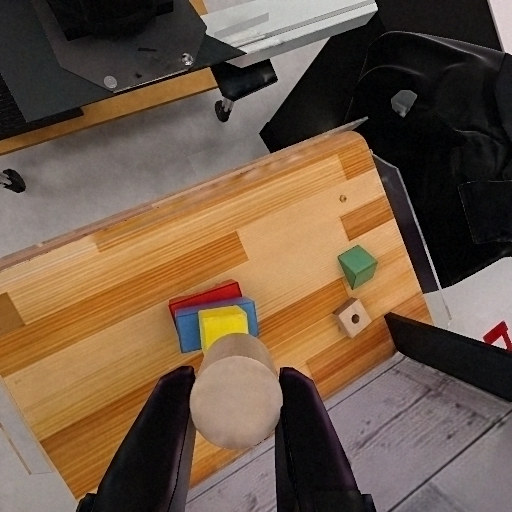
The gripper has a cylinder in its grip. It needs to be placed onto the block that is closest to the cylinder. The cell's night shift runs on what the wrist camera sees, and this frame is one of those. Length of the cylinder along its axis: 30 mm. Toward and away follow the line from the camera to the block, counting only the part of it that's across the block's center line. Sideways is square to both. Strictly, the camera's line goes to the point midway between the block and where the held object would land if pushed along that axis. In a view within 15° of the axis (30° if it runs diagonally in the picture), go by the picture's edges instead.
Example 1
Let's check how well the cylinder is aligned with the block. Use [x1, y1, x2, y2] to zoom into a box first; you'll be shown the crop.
[150, 260, 320, 430]
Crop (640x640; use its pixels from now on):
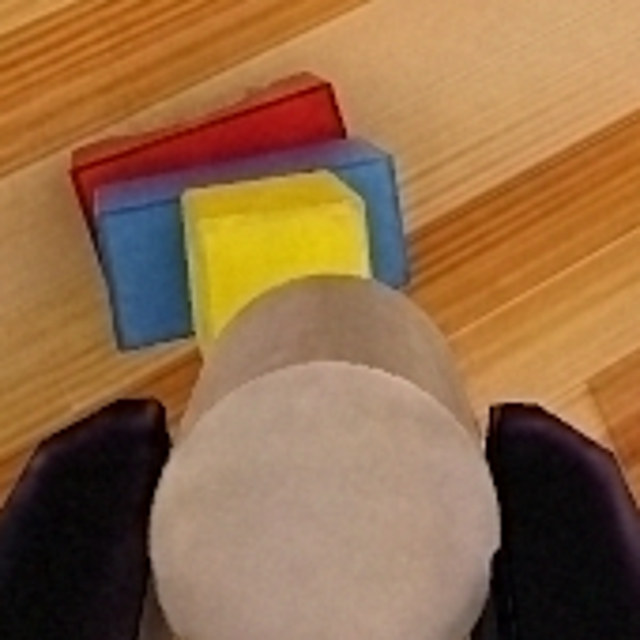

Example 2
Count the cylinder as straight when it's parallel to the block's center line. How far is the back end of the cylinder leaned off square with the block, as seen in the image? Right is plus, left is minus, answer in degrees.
-10°

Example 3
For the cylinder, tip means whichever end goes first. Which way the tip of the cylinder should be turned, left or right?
It should be turned to the left.

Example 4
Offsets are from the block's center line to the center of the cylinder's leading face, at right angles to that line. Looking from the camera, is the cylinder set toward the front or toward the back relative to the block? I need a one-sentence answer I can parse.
It is set toward the front.

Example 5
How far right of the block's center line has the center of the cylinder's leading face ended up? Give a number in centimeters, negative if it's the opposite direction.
-0.28

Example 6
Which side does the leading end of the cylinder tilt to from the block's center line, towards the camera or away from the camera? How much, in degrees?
8° away

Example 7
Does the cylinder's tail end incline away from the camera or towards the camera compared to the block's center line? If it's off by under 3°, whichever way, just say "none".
towards
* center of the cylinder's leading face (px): (329, 404)
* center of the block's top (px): (289, 291)
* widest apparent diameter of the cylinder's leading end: 268 px
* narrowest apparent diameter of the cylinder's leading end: 261 px
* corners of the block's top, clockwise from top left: (193, 223), (365, 198), (380, 356), (209, 389)
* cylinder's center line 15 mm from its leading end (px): (328, 462)
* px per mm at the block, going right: 5.9
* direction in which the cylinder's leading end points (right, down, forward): [-0.05, 0.02, 1.00]
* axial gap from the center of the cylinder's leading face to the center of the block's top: 7.47 cm
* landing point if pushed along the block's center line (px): (239, 240)
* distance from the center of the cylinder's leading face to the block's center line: 1.28 cm
